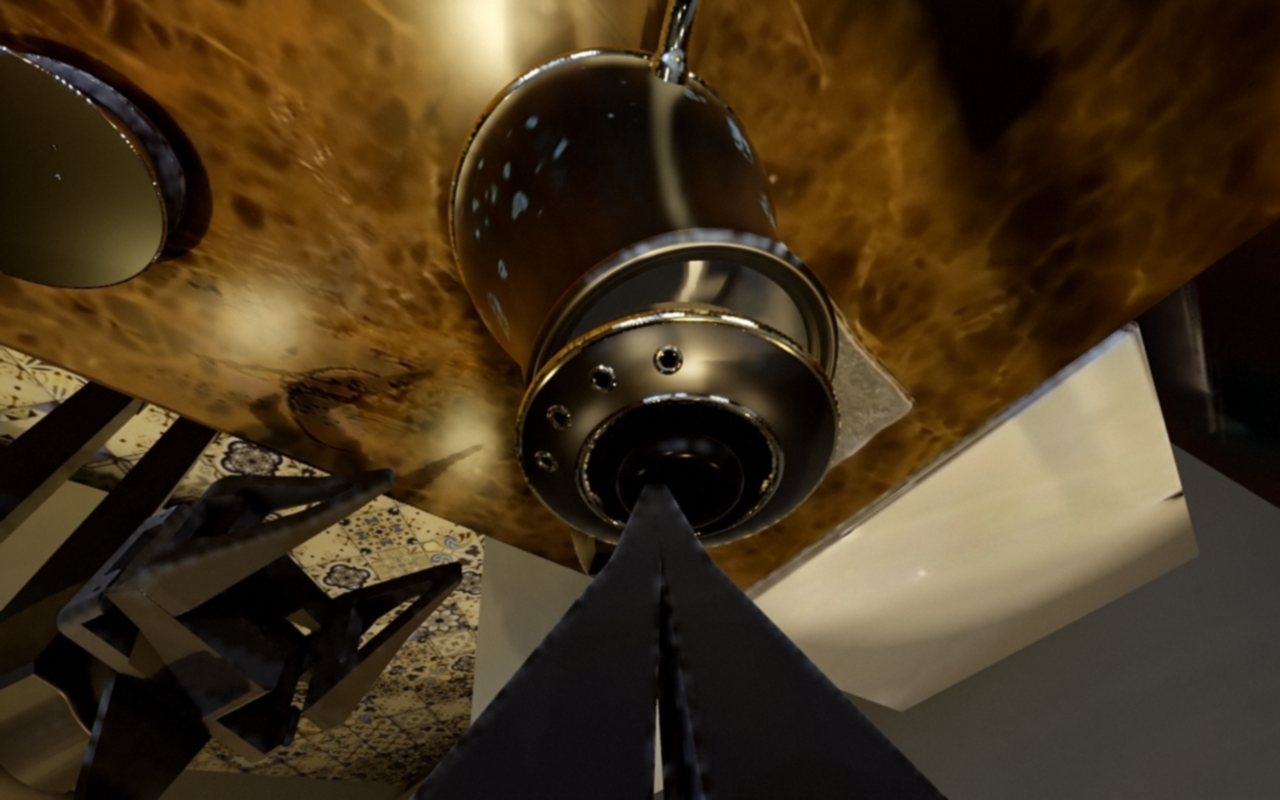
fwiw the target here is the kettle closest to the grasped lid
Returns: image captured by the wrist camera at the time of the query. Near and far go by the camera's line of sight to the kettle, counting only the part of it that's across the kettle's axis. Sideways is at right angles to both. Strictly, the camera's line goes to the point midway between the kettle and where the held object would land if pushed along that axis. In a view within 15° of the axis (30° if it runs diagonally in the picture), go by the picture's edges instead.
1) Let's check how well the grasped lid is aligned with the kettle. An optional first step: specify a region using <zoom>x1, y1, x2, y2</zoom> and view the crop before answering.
<zoom>400, 0, 1090, 690</zoom>
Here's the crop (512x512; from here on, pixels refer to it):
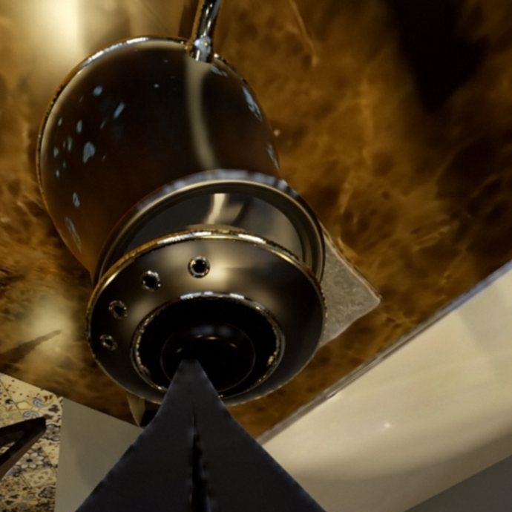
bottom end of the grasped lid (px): (202, 309)
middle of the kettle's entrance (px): (215, 293)
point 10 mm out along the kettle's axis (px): (222, 309)
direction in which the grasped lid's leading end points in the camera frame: [-0.01, -0.62, 0.79]
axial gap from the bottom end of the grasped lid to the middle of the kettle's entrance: 7.7 mm
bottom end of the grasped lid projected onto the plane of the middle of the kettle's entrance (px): (197, 297)
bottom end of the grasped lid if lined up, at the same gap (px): (220, 305)
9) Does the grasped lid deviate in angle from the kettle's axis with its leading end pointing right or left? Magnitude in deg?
right, 10°
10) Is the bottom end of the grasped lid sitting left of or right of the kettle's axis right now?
left
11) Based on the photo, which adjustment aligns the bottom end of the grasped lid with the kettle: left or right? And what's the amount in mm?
right, 6.8 mm
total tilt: 11°
